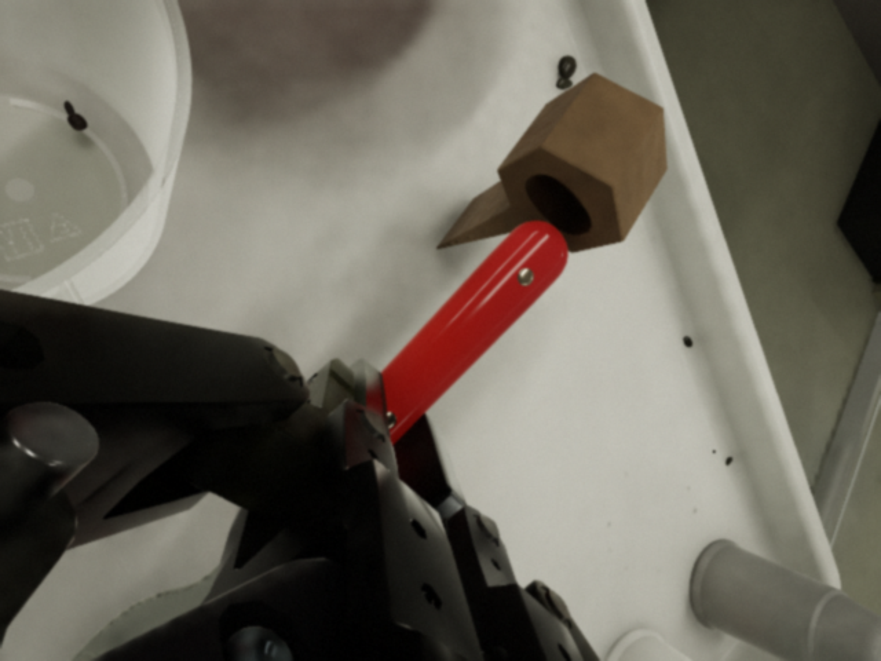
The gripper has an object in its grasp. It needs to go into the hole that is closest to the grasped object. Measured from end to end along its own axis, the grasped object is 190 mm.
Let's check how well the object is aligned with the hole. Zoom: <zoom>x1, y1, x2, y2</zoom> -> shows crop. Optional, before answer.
<zoom>400, 100, 760, 460</zoom>
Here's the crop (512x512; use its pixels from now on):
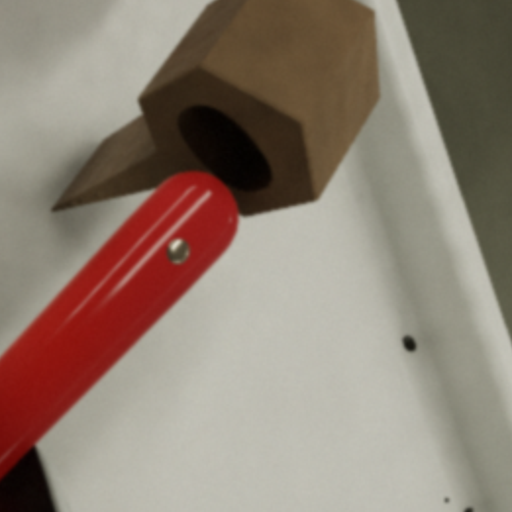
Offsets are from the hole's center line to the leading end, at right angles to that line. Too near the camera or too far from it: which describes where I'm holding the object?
Too far from it.
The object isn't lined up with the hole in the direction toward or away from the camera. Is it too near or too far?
Too far
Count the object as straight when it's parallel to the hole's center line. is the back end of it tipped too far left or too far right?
left
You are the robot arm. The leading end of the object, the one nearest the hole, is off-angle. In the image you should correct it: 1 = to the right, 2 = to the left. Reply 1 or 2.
2
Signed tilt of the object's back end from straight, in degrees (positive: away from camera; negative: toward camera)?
+9°
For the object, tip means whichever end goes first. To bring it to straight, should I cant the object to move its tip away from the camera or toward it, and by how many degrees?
Tip away from the camera, 9°
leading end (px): (223, 187)
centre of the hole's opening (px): (224, 150)
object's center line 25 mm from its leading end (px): (132, 281)
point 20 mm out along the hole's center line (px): (169, 232)
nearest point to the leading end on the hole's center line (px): (215, 163)
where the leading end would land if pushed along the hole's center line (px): (231, 174)
